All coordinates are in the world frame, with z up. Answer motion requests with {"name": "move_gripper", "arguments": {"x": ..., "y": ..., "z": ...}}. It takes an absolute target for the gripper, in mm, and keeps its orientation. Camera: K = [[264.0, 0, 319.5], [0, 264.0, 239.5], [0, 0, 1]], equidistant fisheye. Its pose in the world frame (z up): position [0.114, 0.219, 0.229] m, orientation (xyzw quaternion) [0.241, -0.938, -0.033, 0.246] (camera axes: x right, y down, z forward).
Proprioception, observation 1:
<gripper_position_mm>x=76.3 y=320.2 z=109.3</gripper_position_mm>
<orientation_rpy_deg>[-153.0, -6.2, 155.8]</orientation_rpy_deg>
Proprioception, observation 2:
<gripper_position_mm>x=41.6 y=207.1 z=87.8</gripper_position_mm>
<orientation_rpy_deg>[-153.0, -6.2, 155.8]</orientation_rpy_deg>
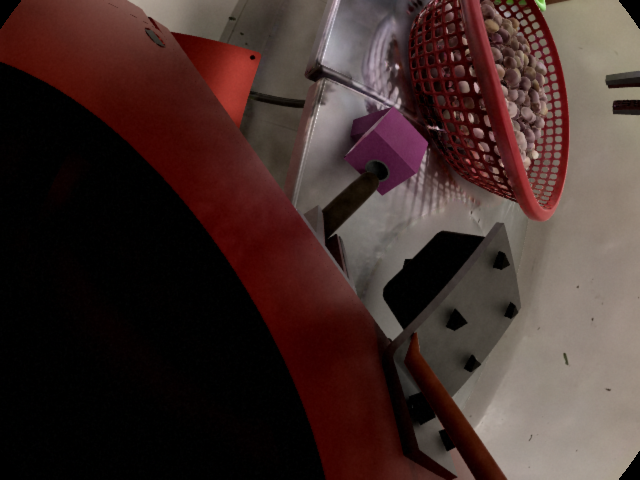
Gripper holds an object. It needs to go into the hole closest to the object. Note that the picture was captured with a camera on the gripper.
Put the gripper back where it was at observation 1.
{"name": "move_gripper", "arguments": {"x": 76.3, "y": 320.2, "z": 109.3}}
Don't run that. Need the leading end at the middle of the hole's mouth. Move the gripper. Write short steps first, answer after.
Now at x=41.6 y=207.1 z=87.8
Move by x=-2.2 y=-9.6 z=-2.0
x: 41.6 - 2.2 = 39.4
y: 207.1 - 9.6 = 197.5
z: 87.8 - 2.0 = 85.8
Final answer: {"name": "move_gripper", "arguments": {"x": 39.4, "y": 197.5, "z": 85.8}}
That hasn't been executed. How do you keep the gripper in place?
{"name": "move_gripper", "arguments": {"x": 41.6, "y": 207.1, "z": 87.8}}
